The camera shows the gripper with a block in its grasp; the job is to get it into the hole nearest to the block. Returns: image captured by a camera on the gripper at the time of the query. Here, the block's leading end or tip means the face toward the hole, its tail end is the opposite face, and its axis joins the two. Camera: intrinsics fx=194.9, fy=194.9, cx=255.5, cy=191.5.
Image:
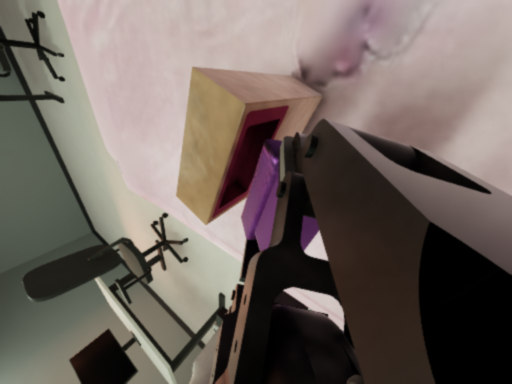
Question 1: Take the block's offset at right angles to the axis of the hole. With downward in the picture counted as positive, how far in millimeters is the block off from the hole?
-1.4 mm
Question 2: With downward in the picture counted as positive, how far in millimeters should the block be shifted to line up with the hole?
+1.4 mm
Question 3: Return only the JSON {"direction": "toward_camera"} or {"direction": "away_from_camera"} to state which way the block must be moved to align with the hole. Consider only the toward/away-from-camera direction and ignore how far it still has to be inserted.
{"direction": "toward_camera"}
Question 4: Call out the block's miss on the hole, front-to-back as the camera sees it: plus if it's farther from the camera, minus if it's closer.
+3.2 mm
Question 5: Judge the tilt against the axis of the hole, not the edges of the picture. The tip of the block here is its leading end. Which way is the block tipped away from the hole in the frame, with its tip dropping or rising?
rising
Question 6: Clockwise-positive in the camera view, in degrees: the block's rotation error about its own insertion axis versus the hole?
-3°
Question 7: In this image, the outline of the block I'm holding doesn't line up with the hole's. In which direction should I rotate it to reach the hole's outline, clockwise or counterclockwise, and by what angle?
Clockwise, 3°.
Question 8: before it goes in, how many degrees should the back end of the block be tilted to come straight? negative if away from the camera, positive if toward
-35°
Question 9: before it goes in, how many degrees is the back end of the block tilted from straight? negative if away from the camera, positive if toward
+35°
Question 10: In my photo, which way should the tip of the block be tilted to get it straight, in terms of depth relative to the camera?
Toward the camera
